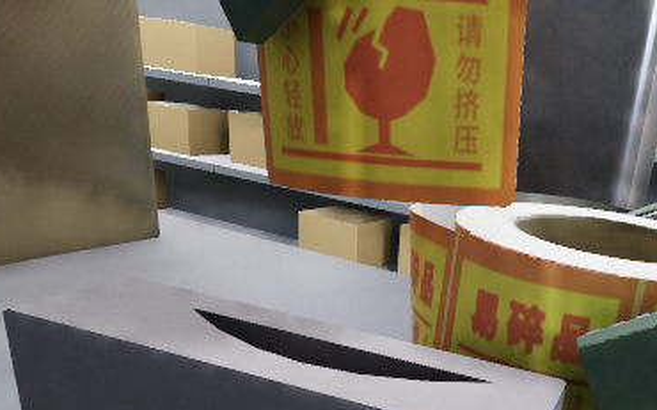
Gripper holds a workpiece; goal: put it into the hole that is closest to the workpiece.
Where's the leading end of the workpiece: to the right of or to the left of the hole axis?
right
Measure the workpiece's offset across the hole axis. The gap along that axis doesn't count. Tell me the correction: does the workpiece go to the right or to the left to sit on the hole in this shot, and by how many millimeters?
To the left, 8.4 millimeters
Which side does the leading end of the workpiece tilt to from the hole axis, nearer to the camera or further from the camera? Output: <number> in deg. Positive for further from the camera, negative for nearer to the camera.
-2.4
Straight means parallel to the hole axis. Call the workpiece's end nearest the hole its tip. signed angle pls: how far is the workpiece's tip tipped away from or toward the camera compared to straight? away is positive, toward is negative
-2.4°
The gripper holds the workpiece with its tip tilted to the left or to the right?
The tip is tilted to the right.
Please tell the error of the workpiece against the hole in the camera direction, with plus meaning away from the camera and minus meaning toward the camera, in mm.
+29.4 mm
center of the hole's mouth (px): x=319, y=352
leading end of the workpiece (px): x=376, y=196
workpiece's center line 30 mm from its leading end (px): x=371, y=16
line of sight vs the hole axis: 66.3°
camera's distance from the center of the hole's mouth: 9.9 cm
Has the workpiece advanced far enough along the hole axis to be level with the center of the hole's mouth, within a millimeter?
no
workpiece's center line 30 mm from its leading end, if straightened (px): x=384, y=17
